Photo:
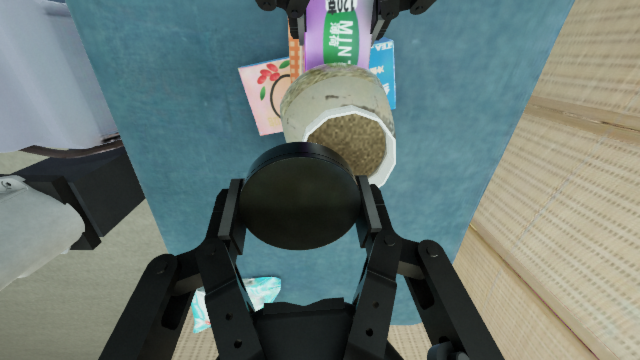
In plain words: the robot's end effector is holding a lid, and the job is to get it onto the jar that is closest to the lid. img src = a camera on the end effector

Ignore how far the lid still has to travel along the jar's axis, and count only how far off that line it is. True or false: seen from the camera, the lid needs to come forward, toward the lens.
True
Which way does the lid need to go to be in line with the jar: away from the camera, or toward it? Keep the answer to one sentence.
It needs to go toward the camera.
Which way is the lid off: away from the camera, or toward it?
away
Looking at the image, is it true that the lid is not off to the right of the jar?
Yes
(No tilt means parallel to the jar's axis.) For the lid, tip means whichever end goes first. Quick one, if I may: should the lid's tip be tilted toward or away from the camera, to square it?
Away
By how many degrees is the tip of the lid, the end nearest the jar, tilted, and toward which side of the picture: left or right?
3° to the left
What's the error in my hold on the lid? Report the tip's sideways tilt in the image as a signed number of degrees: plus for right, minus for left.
-3°
